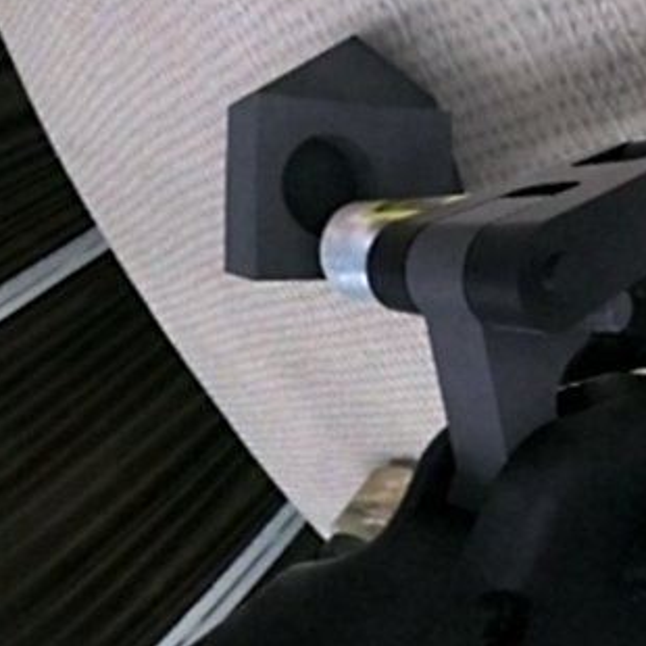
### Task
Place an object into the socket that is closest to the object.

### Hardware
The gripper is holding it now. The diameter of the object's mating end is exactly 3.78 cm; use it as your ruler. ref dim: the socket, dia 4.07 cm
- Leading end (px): (359, 251)
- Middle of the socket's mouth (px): (331, 185)
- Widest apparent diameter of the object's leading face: 97 px
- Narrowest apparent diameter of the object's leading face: 79 px
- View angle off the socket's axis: 25°
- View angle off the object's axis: 38°
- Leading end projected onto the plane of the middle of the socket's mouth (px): (354, 250)
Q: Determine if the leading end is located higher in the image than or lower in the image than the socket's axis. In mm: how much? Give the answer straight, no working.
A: 25.2 mm lower
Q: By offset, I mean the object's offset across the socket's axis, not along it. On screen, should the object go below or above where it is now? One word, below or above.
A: above
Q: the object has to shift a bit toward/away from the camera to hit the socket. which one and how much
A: toward, 9.5 mm
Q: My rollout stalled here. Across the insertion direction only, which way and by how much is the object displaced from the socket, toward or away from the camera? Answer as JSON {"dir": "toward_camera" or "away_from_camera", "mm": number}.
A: {"dir": "away_from_camera", "mm": 9.5}
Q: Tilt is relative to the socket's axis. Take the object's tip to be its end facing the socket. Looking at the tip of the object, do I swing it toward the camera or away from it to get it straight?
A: Away
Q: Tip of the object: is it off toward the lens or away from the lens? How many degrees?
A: Toward the lens, 10°
